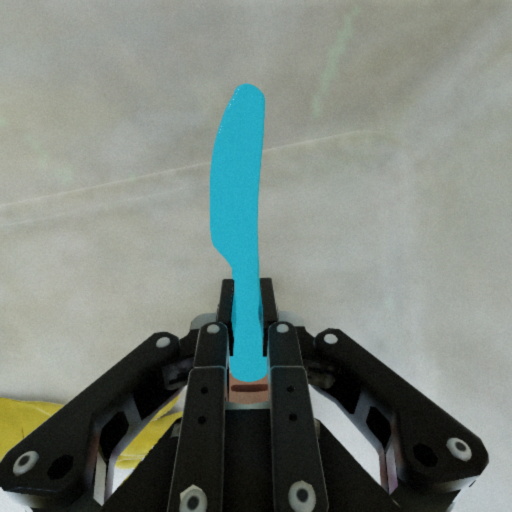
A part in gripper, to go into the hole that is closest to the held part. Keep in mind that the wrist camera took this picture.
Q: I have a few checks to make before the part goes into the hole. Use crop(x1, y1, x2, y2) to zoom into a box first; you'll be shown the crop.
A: crop(180, 250, 350, 420)
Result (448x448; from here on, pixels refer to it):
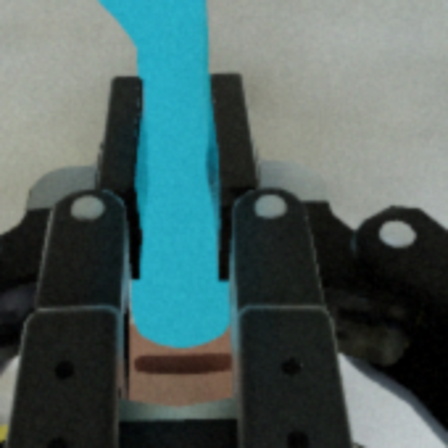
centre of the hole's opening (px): (185, 364)
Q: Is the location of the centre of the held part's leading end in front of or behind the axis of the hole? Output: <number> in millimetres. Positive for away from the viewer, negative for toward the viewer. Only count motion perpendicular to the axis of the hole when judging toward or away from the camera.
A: 3.1
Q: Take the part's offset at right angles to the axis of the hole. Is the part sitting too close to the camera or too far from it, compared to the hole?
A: Too far
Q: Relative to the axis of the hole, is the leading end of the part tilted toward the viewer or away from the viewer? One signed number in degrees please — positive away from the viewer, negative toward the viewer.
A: 14
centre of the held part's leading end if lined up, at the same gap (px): (185, 349)
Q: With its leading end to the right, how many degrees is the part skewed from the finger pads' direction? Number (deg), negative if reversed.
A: 1
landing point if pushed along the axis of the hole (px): (183, 355)
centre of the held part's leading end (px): (183, 340)
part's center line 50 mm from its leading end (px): (177, 200)
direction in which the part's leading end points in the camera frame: [0.01, 0.87, 0.50]
